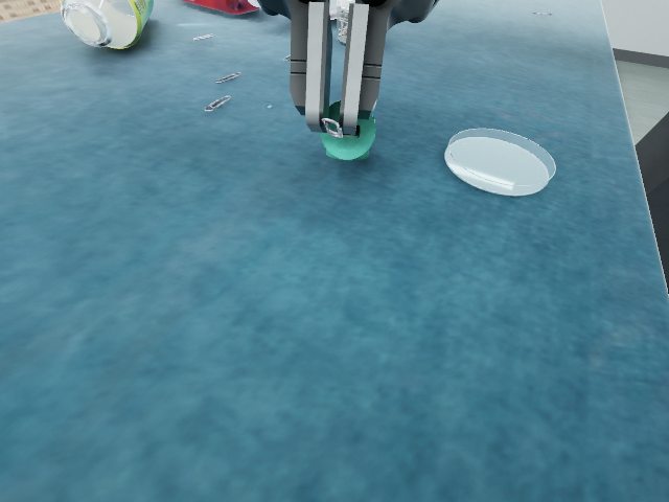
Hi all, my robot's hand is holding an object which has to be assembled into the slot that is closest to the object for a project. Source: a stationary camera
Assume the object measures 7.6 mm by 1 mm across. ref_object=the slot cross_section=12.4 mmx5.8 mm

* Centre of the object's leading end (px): (335, 135)
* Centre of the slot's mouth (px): (347, 130)
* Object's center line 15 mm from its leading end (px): (333, 128)
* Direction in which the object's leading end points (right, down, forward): [0.06, -0.24, 0.97]
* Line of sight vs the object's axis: 11°
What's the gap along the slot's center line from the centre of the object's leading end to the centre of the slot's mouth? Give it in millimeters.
Hard to tell from nearly end-on: probably 3 to 18 mm. A side view would settle it.
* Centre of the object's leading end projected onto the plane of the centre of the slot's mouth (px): (336, 134)
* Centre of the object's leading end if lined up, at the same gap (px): (347, 131)
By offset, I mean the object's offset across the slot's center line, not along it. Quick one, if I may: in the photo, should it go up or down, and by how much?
Up, 1.8 mm
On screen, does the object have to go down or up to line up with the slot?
Up
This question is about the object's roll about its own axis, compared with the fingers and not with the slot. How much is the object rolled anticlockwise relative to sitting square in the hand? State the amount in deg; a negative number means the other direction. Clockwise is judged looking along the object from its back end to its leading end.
-12
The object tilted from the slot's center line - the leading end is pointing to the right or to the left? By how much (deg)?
0°
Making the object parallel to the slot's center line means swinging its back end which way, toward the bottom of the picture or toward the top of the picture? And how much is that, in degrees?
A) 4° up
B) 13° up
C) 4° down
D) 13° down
D
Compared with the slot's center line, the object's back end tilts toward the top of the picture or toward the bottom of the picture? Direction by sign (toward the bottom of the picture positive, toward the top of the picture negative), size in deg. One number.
-13
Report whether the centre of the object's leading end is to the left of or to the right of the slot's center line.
Left
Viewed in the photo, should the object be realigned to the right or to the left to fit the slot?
Right
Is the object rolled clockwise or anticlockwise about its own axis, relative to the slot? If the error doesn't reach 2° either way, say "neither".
Clockwise
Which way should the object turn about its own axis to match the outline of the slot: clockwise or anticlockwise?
Anticlockwise
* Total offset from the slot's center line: 5.9 mm
